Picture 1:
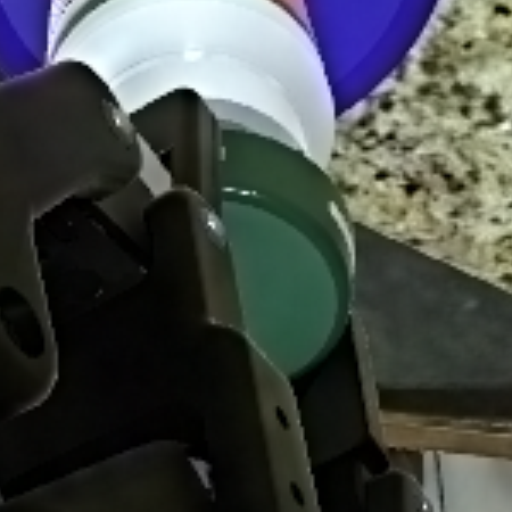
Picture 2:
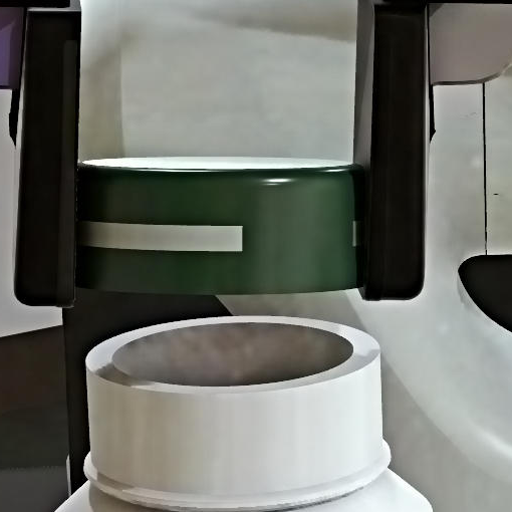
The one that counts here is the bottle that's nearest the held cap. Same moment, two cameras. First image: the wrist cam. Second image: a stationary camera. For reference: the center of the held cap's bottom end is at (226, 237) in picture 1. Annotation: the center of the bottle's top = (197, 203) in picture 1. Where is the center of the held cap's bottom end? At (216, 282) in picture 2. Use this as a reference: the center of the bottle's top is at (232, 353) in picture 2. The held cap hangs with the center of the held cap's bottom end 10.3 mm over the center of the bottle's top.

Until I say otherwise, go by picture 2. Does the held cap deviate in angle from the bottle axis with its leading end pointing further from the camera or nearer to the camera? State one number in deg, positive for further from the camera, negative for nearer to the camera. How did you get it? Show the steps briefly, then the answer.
If it were straight, the held cap would be seen about 76° from end-on
It's seen about 86° from end-on
Its back end leans 86 - 76 = 10° further from the camera, so its leading end points nearer to the camera
So: -10

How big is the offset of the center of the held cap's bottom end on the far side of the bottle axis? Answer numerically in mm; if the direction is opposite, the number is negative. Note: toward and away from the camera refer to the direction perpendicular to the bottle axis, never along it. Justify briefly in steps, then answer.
Picture 2: leading end at (216, 282), bottle at (232, 353)
Picture 1: leading end at (226, 237), bottle at (197, 203)
Let g be the gap along the axis, d the offset away from picture 2's camera, and s the offset to the right in picture 2
s ≈ -1.6 mm
In picture 2 it looks 9.0 mm out along the axis: 0.97 g + 0.26 d = 9.0
In picture 1 it looks 3.8 mm across the axis (right is positive): -0.92 d - 0.4 s = 3.8
Solving: g = 10.2 mm, d = -3.4 mm
So: -3.4

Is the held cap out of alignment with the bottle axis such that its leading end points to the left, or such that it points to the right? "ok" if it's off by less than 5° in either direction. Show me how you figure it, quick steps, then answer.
Leading end at (216, 282)
10 mm back along its center line: (217, 203)
If it were straight, that would be at (213, 205)
The difference has a component of 3.8 px to the right
At about 7.95 px/mm, that's 3.8 / 7.95 = 0.5 mm
Its back end leans asin(0.5 / 10) = 3° that way, so its leading end points to the left
So: ok
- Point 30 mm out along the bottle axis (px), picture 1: (209, 318)
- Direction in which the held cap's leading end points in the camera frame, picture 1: [0.09, -0.54, 0.84]
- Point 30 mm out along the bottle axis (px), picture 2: (222, 123)
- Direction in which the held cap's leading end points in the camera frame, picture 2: [0.00, 0.99, 0.13]
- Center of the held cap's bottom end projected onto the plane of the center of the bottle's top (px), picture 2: (220, 361)
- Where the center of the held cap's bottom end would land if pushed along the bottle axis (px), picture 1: (221, 201)
